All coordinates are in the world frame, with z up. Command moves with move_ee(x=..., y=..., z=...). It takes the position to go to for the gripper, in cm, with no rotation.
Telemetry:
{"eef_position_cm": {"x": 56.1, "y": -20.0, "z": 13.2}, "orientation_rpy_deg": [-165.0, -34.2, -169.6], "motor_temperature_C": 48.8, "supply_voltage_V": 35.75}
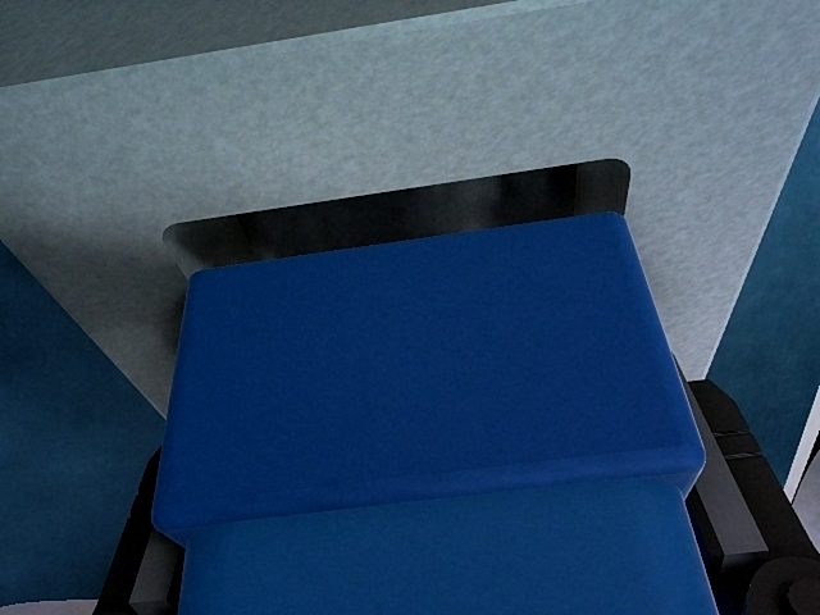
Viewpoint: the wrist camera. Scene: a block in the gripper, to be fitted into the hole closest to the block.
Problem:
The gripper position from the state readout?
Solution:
{"x": 56.1, "y": -20.0, "z": 13.2}
